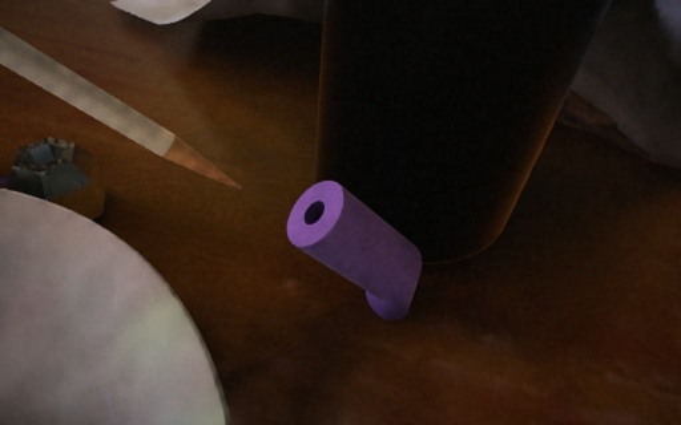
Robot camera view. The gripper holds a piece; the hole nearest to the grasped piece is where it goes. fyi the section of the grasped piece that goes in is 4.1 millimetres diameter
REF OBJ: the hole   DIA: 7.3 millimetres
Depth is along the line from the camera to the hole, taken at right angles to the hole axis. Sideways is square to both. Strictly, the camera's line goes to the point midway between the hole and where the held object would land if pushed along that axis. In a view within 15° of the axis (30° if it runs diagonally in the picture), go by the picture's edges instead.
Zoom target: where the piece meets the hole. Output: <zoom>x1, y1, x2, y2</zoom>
<zoom>140, 30, 430, 320</zoom>
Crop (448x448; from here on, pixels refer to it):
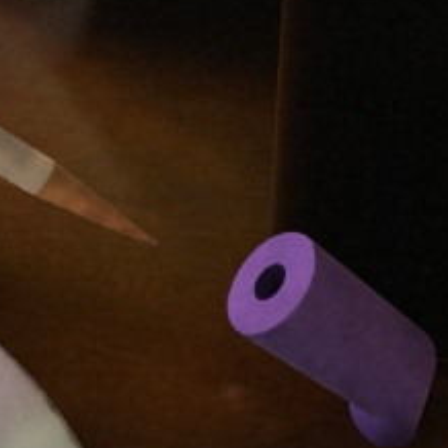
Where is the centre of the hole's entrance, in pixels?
[269, 281]
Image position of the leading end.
[157, 246]
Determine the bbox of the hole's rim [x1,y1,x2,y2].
[253, 263, 285, 300]
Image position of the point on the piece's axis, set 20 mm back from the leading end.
[47, 180]
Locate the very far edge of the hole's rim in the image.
[259, 275]
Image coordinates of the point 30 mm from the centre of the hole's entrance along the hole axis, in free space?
[136, 186]
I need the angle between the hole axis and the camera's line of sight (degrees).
54.2°
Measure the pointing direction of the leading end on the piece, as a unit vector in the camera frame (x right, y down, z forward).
[0.68, 0.45, 0.58]
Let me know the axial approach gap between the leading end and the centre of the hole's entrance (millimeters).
20 mm
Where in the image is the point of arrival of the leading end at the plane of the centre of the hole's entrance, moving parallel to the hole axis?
[241, 302]
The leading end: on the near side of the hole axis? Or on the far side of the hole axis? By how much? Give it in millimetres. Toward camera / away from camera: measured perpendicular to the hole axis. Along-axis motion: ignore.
Far side, 4 mm
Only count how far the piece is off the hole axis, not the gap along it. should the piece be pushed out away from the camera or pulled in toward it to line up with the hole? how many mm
pulled in toward the camera, 4 mm
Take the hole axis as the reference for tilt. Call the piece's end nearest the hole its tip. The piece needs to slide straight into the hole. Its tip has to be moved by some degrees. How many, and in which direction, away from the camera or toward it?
3.2 degrees, away from the camera.
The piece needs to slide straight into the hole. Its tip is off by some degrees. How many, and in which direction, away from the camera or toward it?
3.2 degrees, toward the camera.
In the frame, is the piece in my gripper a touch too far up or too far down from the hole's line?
down
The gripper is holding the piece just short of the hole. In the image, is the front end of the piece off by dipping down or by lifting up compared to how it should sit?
up
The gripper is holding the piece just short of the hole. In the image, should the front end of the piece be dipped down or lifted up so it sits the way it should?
down
